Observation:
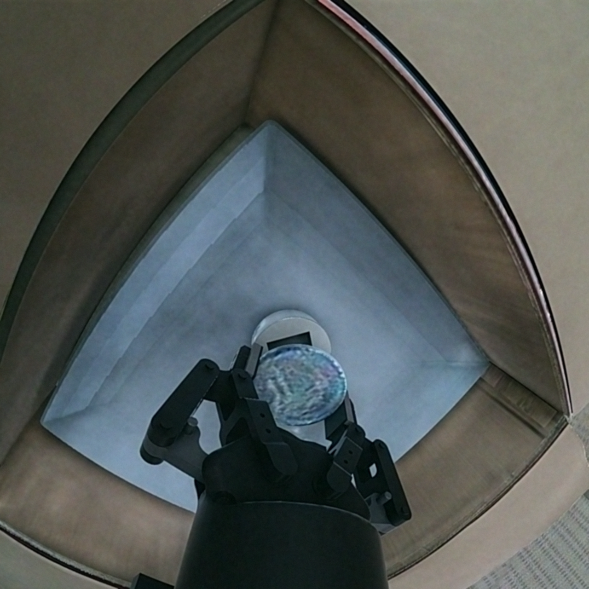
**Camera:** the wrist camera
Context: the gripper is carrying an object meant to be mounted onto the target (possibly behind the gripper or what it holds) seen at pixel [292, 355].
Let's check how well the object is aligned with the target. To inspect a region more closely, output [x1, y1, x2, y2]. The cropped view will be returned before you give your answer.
[180, 270, 370, 460]
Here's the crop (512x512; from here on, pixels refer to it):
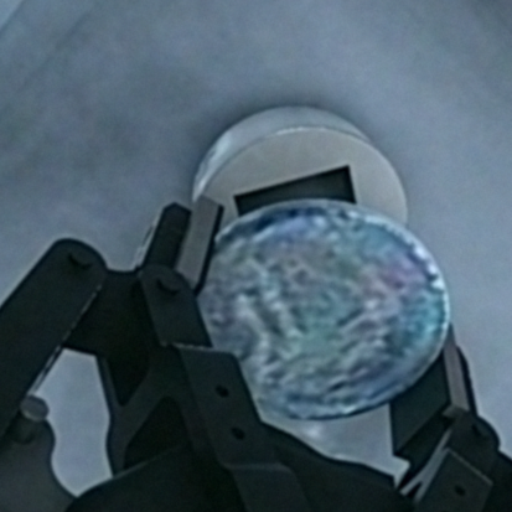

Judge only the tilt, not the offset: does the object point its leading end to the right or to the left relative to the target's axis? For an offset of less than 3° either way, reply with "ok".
right

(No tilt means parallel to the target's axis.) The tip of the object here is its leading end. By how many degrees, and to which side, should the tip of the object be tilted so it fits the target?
12° to the left

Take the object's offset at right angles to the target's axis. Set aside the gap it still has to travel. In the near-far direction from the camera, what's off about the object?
It's too far from the camera.

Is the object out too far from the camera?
Yes

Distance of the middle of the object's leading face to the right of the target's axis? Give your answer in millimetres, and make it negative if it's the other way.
-5.2

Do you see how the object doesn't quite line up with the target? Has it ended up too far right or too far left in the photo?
It's ended up too far left.

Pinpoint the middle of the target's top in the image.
(303, 231)

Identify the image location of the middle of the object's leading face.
(315, 314)

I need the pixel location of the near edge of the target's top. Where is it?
(266, 134)

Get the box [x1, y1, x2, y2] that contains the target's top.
[191, 126, 410, 323]

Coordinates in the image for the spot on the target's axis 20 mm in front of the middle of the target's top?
(319, 268)

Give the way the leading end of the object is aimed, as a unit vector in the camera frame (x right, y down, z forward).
[0.01, -0.31, 0.95]

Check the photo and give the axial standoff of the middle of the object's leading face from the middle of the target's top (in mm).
28.2 mm

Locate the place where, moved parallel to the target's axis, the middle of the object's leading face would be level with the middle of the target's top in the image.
(293, 257)
